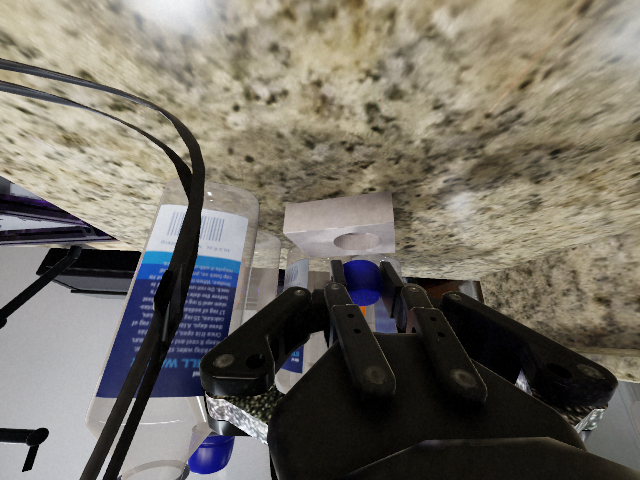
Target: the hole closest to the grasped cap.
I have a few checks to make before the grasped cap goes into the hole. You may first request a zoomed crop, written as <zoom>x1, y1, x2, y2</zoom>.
<zoom>300, 220, 400, 320</zoom>
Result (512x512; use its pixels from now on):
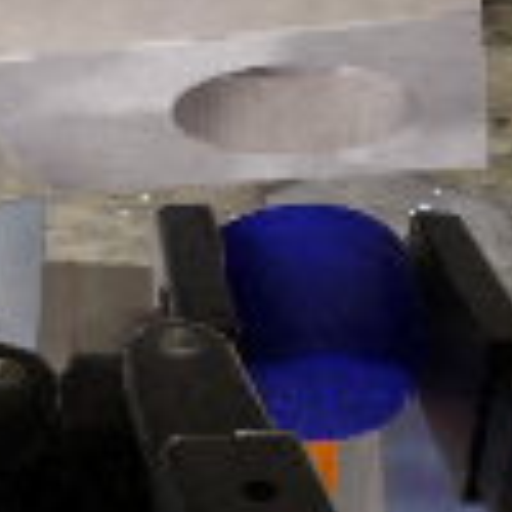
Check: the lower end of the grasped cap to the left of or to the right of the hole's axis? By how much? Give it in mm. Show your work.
Leading end at (298, 259), hole at (293, 113)
Gap along the axis ≈ 21.8 mm
Pushed straight in, it lands at (294, 118)
Its miss has a component of 0.8 px right
Scale that way ≈ 6.79 px/mm
Offset = 0.8 / 6.79 = 0.1 mm
Final answer: 0.1 mm right
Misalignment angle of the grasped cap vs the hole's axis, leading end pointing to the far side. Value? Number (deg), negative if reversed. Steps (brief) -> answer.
If it were straight, the grasped cap would be seen about 75° from end-on
It's seen about 57° from end-on
Its rear end leans 75 - 57 = 18° to the near side, so its leading end points to the far side
Final answer: +18
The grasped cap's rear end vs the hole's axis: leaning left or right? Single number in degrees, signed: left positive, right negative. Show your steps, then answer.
Leading end at (298, 259)
20 mm back along its center line: (311, 387)
If it were straight, that would be at (302, 402)
The difference has a component of 9.3 px right
At about 7.56 px/mm, that's 9.3 / 7.56 = 1.2 mm
Its rear end leans asin(1.2 / 20) = 3° that way, so its leading end points left
Final answer: -3
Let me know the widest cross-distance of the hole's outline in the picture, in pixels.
249
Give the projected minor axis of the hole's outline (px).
92
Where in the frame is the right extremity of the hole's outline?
(420, 110)
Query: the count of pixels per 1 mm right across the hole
6.8
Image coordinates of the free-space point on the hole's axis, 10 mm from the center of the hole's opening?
(295, 177)
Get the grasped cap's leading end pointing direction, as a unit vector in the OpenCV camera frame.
[0.02, -0.76, 0.65]
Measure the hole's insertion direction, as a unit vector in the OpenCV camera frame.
[0.04, -0.92, 0.38]
